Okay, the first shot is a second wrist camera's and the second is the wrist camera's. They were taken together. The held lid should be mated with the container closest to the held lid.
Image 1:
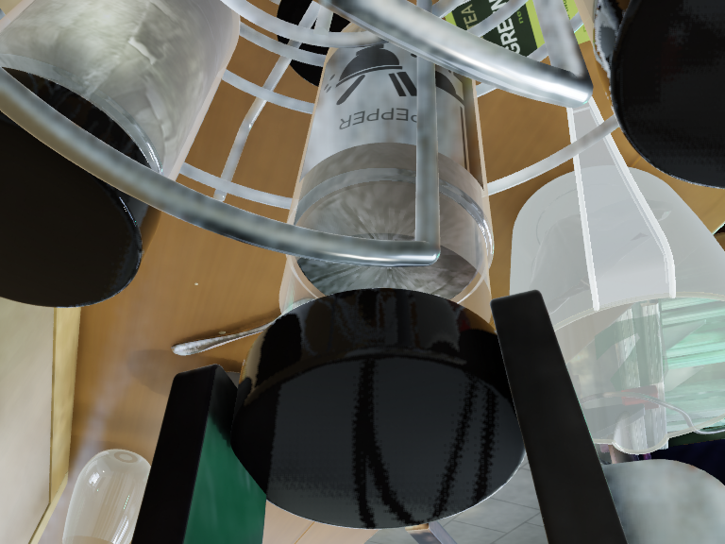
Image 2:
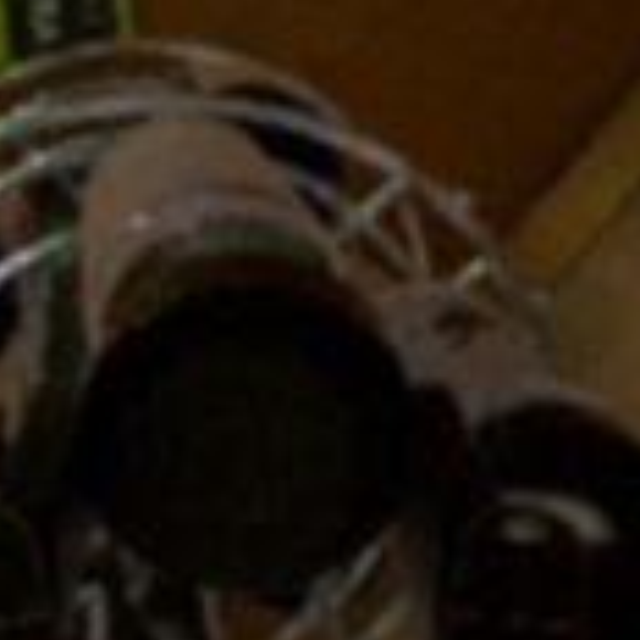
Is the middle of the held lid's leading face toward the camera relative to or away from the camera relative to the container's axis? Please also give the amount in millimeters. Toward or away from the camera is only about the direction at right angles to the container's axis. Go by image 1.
Toward, 2 mm
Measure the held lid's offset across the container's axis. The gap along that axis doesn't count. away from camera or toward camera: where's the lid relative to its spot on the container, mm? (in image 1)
toward camera, 2 mm
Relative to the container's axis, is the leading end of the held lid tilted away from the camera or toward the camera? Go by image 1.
Away
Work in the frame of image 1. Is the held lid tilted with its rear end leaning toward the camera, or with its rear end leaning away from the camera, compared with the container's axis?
Toward
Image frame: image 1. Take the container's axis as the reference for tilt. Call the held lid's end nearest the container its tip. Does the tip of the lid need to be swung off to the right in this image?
Yes.
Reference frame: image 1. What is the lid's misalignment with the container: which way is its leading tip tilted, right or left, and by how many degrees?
Left, 5 degrees
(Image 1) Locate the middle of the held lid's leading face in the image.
[377, 389]
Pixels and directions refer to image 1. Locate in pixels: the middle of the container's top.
[387, 258]
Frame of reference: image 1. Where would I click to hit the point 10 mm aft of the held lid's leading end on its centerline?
[379, 441]
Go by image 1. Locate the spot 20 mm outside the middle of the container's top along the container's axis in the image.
[383, 335]
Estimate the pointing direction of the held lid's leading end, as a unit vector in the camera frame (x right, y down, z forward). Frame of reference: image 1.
[-0.02, -0.63, 0.78]
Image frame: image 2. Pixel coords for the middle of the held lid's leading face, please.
[246, 405]
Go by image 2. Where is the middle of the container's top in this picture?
[221, 316]
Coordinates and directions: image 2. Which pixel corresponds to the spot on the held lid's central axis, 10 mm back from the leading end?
[247, 440]
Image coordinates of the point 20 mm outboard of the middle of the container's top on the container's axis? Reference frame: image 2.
[236, 358]
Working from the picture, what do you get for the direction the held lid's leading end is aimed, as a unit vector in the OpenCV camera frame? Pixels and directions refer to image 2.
[-0.04, -0.38, 0.92]
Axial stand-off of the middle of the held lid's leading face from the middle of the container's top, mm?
33 mm
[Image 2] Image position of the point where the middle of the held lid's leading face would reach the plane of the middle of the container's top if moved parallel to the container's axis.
[220, 328]
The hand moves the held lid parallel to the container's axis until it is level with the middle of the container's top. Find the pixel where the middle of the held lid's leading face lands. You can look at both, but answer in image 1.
[385, 250]
